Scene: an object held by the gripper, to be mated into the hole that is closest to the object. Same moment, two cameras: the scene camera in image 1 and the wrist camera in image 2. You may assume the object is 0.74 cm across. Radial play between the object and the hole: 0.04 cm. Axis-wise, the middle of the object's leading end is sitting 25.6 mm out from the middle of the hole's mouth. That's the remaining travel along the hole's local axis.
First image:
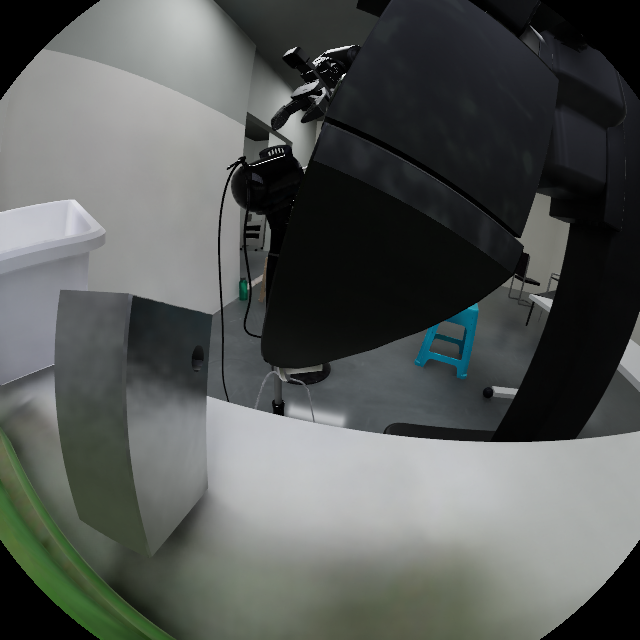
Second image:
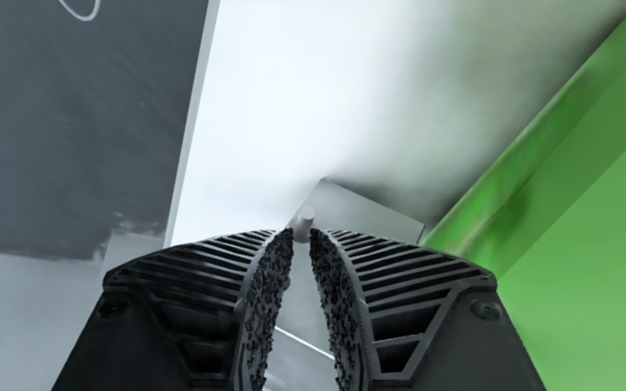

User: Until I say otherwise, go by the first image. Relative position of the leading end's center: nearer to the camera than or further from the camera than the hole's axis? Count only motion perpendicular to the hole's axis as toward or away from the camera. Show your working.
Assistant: The first image: leading end at (279, 367), hole at (197, 358)
The second image: leading end at (301, 232), hole at (277, 280)
Let g be the gap along the axis, d the offset away from the first image's camera, and s the offset downward in the first image
s ≈ -0.3 mm
In the first image it looks 21.0 mm out along the axis: 0.9 g + 0.44 d = 21.0
In the second image it looks 3.8 mm across the axis (right is positive): -0.89 d + 0.45 s = 3.8
Solving: g = 25.5 mm, d = -4.4 mm
Answer: Nearer

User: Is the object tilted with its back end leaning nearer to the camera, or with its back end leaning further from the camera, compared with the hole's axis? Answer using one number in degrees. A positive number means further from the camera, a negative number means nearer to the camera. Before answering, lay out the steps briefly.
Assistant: If it were straight, the object would be seen about 81° from end-on
It's seen about 73° from end-on
Its back end leans 81 - 73 = 8° nearer to the camera, so its leading end points further from the camera
Answer: -8

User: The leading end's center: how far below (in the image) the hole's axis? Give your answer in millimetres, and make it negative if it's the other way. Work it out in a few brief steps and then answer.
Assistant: Leading end at (279, 367), hole at (197, 358)
Gap along the axis ≈ 25.6 mm
Pushed straight in, it lands at (191, 356)
Its miss has a component of 1.1 px toward the top of the picture
Scale that way ≈ 3.45 px/mm
Offset = 1.1 / 3.45 = 0.3 mm
Answer: -0.3

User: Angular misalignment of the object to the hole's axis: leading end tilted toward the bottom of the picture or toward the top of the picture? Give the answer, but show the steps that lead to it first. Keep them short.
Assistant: Leading end at (279, 367)
10 mm back along its center line: (317, 363)
If it were straight, that would be at (317, 371)
The difference has a component of 7.8 px toward the top of the picture
At about 3.9 px/mm, that's 7.8 / 3.9 = 2.0 mm
Its back end leans asin(2.0 / 10) = 12° that way, so its leading end points toward the bottom of the picture
Answer: Down
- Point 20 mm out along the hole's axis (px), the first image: (262, 367)
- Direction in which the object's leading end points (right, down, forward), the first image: [-0.98, 0.14, 0.12]
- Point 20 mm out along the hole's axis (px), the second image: (285, 237)
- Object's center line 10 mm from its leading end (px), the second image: (307, 214)
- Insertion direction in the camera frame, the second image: [-0.16, 0.70, 0.69]
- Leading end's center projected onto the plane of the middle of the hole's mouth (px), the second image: (288, 289)
